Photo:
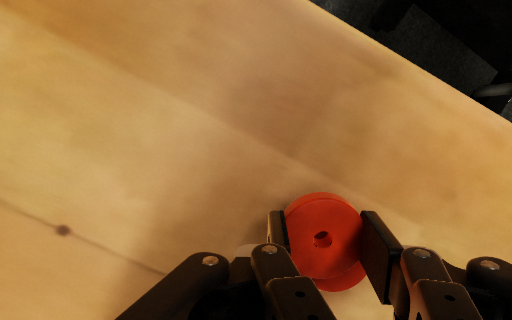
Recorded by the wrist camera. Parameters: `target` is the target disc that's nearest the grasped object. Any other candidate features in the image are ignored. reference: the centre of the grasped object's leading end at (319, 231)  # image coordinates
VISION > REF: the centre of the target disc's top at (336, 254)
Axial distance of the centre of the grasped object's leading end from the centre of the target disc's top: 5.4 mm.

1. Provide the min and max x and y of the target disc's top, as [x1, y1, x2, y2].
[297, 215, 374, 292]
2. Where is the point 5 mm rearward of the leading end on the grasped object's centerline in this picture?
(321, 235)
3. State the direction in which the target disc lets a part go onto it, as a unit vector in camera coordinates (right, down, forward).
[-0.11, -0.12, 0.99]
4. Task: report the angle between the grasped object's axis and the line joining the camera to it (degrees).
26
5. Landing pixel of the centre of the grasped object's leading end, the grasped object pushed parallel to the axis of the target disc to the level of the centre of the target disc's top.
(316, 227)
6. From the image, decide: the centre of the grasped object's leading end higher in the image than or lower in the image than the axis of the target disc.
Higher
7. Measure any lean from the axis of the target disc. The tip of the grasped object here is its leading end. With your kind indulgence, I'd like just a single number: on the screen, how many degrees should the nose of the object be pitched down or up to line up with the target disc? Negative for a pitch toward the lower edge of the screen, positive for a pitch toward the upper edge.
-7°
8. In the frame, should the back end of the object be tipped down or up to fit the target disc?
up
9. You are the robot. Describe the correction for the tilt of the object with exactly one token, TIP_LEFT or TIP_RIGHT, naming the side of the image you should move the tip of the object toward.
TIP_LEFT
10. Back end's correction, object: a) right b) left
a
